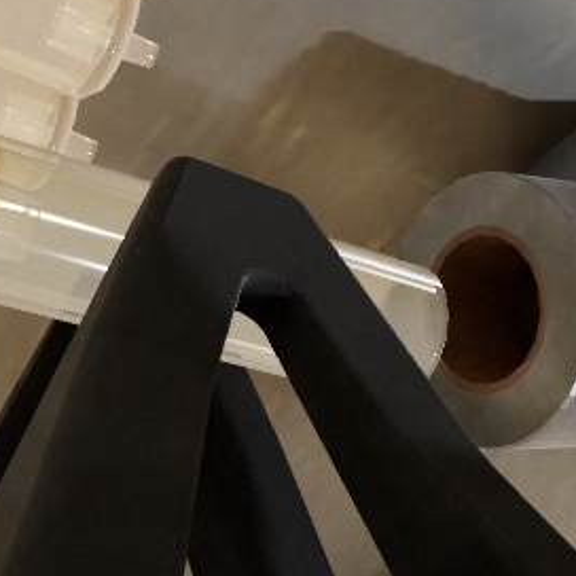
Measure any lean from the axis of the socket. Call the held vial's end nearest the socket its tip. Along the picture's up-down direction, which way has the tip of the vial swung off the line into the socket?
Downward

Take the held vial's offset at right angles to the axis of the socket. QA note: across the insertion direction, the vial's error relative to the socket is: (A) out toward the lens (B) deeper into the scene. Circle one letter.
B

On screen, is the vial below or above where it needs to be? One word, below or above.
below

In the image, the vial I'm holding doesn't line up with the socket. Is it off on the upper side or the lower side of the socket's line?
lower

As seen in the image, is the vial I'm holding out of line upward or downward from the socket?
downward

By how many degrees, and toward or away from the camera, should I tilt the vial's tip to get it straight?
10 degrees, away from the camera.

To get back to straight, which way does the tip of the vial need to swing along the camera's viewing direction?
Away from the camera
